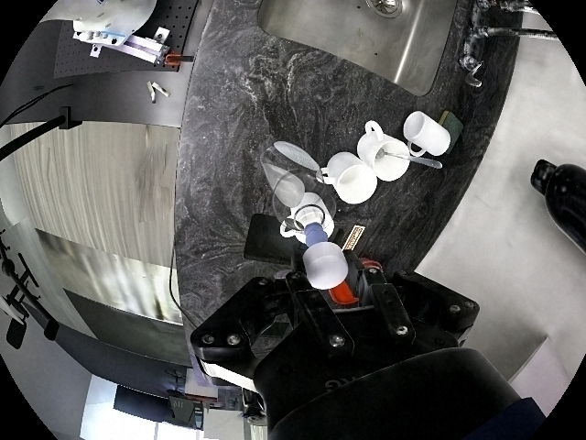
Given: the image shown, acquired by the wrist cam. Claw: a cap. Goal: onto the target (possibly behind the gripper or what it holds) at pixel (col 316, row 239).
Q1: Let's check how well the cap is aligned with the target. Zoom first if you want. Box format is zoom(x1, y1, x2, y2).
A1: zoom(280, 200, 380, 300)
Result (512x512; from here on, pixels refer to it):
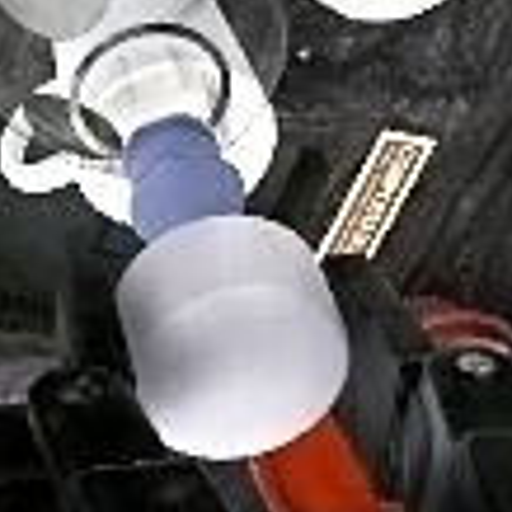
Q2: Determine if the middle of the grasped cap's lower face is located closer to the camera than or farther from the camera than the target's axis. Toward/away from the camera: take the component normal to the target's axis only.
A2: closer
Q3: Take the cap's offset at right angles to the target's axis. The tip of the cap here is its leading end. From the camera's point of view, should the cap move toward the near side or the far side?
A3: Toward the far side.
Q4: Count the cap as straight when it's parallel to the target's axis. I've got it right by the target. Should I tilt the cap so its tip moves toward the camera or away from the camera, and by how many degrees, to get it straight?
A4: Tip toward the camera, 7°
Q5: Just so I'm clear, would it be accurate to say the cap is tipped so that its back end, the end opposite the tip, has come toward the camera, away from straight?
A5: Yes
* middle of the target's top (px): (188, 205)
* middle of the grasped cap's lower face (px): (218, 304)
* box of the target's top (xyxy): [128, 156, 247, 251]
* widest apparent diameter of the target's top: 121 px
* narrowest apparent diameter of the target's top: 91 px
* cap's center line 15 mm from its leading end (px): (238, 369)
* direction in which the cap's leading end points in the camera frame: [-0.08, -0.46, 0.89]
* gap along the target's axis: 28.0 mm
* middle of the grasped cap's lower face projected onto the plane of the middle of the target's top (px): (181, 188)
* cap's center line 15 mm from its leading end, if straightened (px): (242, 377)
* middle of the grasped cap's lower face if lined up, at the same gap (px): (225, 320)
